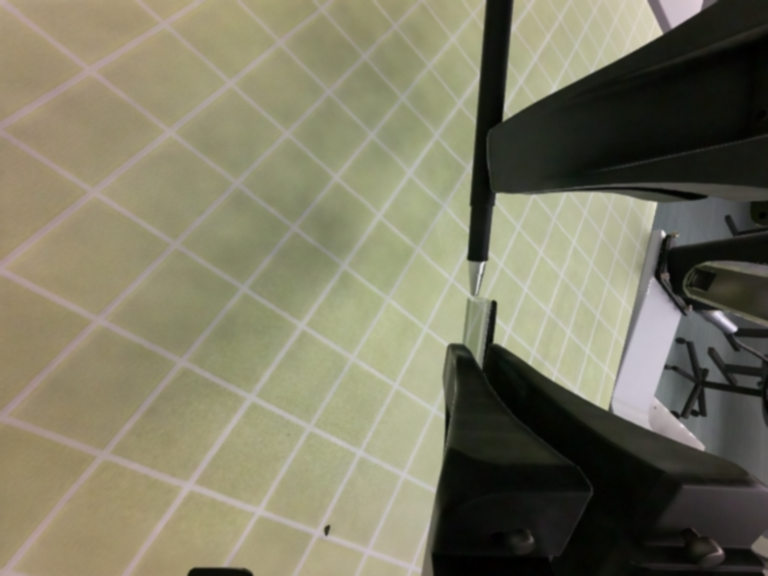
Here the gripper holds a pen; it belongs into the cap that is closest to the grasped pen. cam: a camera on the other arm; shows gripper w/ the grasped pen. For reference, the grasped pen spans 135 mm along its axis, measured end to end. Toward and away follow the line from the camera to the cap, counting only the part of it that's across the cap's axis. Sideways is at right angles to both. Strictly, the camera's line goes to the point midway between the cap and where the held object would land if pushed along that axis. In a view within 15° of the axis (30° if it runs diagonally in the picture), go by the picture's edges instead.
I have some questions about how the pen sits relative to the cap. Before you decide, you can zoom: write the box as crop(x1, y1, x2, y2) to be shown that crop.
crop(410, 230, 520, 340)
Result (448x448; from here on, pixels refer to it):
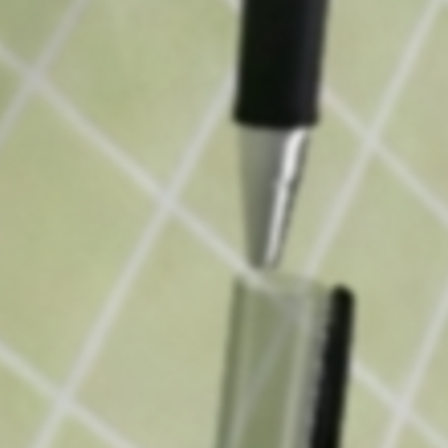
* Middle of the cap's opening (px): (280, 283)
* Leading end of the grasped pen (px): (261, 267)
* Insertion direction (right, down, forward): [-0.04, 0.97, 0.22]
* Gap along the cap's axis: 1.5 mm
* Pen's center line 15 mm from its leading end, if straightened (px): (279, 125)
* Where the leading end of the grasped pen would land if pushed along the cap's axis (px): (260, 280)
